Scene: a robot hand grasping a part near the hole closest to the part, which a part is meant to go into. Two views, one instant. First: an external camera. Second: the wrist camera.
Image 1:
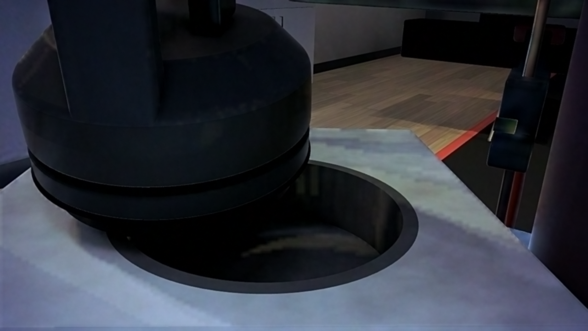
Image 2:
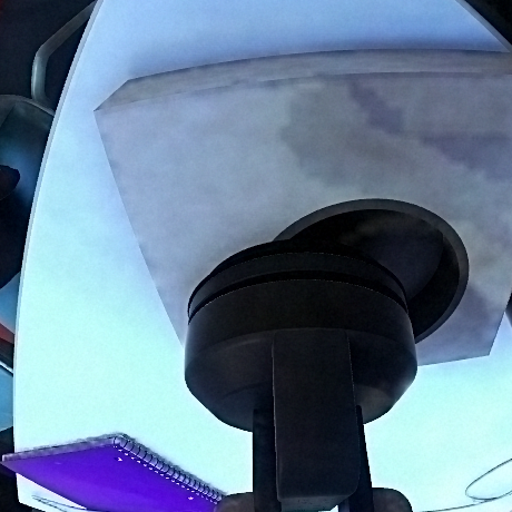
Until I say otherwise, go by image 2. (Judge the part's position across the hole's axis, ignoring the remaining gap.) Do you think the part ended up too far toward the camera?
Yes

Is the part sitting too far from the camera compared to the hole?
No

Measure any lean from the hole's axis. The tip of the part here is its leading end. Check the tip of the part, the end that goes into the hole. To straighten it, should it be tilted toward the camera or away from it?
Away from it

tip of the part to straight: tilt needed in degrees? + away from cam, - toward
+11°

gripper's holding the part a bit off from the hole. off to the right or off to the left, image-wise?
to the left

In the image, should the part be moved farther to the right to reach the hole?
Yes
